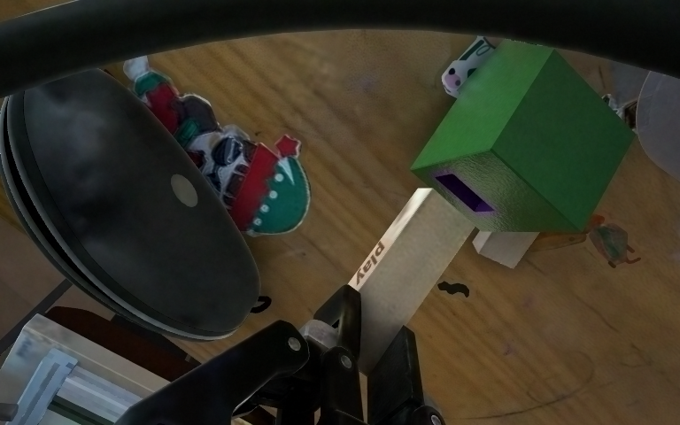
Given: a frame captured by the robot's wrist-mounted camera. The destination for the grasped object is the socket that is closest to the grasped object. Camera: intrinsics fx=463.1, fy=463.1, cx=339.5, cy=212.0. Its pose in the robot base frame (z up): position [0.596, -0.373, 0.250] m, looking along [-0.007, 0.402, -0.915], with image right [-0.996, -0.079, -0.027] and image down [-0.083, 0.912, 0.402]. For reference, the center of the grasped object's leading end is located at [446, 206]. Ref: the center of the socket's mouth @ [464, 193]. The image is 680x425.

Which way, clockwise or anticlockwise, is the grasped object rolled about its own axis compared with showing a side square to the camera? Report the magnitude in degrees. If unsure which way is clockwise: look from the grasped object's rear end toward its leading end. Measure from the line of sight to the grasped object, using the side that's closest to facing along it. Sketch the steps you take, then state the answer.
Across its leading end, its midline runs from [425, 187] to [467, 224]
Square to the camera, that would run from [421, 189] to [472, 223]
So it's rolled about 25° clockwise
So: clockwise, 25°

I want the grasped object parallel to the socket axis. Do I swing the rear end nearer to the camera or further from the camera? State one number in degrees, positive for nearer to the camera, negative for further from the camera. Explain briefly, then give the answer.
If it were straight, the grasped object would be seen about 70° from end-on
It's seen about 74° from end-on
Its rear end leans 74 - 70 = 4° further from the camera, so its leading end points nearer to the camera
So: 4

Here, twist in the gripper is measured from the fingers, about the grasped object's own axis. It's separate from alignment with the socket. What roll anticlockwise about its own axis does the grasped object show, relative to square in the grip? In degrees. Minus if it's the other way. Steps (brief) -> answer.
Across its leading end, its midline runs from [425, 187] to [467, 224]
Square in the fingers, that would run from [425, 187] to [467, 224]
So it's rolled about 0°
So: 0

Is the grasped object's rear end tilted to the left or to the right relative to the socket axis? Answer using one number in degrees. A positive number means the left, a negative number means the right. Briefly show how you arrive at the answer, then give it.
Leading end at [446, 206]
50 mm back along its center line: [375, 305]
If it were straight, that would be at [381, 308]
The difference has a component of 6.6 px to the left
At about 2.57 px/mm, that's 6.6 / 2.57 = 2.6 mm
Its rear end leans asin(2.6 / 50) = 3° that way, so its leading end points to the right
So: 3

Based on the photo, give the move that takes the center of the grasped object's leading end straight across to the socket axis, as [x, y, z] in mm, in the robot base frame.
[-4.0, 10.2, -9.5]

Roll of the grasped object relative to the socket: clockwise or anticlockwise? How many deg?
0°

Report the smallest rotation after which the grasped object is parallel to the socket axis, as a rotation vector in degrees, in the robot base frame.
[4, -3, 1]

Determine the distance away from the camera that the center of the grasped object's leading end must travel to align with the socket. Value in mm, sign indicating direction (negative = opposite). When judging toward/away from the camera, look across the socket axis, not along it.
14.1

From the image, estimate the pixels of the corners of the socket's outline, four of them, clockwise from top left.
[434, 177], [452, 173], [495, 210], [474, 212]

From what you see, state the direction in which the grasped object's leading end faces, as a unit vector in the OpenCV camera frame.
[0.60, -0.79, 0.13]

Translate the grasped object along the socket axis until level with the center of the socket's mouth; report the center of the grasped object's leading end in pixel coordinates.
[464, 178]

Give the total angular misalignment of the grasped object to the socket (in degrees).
5°
